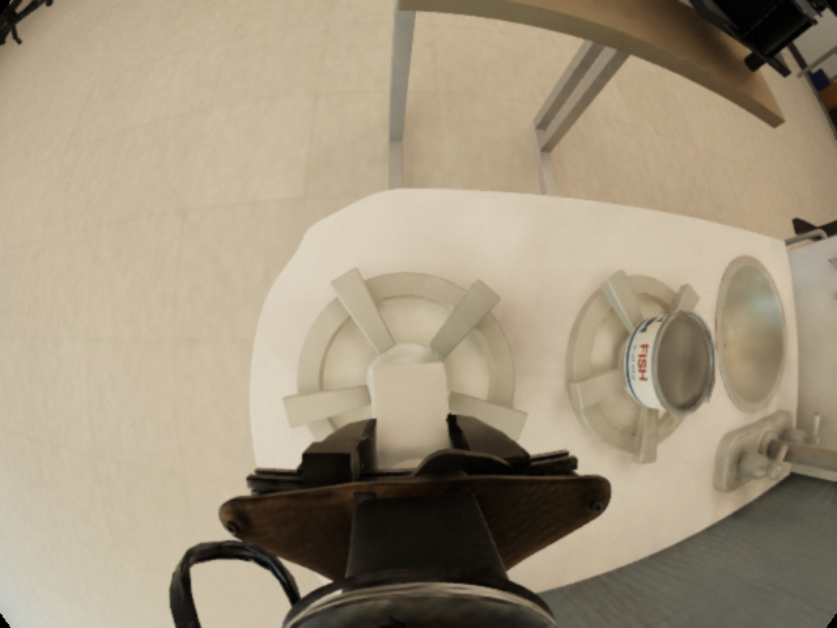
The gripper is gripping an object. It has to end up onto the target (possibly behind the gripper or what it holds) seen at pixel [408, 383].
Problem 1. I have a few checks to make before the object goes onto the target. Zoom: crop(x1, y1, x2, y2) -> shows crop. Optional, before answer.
crop(290, 310, 490, 510)
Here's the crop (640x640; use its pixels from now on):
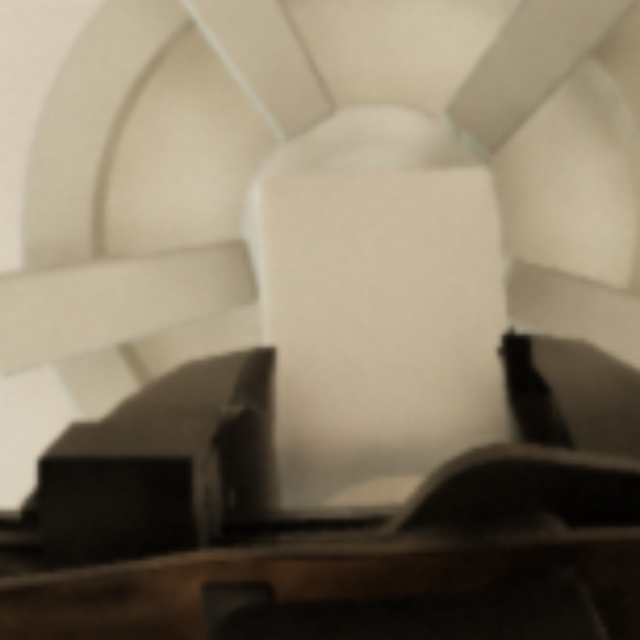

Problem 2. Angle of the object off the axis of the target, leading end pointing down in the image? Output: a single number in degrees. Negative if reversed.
-24

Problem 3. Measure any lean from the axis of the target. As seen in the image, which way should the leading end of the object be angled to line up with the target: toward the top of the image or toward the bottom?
bottom

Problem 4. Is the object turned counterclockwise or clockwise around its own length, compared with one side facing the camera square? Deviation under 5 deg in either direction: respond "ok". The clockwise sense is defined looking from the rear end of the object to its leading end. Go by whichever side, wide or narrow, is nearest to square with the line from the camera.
ok

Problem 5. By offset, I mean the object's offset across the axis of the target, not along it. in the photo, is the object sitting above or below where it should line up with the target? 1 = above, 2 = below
2

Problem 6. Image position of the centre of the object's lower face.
(377,272)

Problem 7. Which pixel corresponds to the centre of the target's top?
(376,233)

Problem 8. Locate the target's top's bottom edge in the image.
(376,329)

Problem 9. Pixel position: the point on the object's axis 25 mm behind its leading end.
(384,363)

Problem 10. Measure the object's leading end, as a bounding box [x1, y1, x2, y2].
[255, 165, 491, 368]

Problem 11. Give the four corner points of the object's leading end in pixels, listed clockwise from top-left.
(255,176), (491,165), (488,357), (273,368)

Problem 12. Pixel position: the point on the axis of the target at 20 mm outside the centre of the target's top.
(384,244)

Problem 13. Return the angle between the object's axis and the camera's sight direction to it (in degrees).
31

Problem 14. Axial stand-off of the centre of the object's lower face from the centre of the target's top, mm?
Can't tell exactly from nearly end-on: roughly 14 to 35 mm. A side view would settle it.

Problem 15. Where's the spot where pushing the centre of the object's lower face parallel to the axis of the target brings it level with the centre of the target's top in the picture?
(369,257)
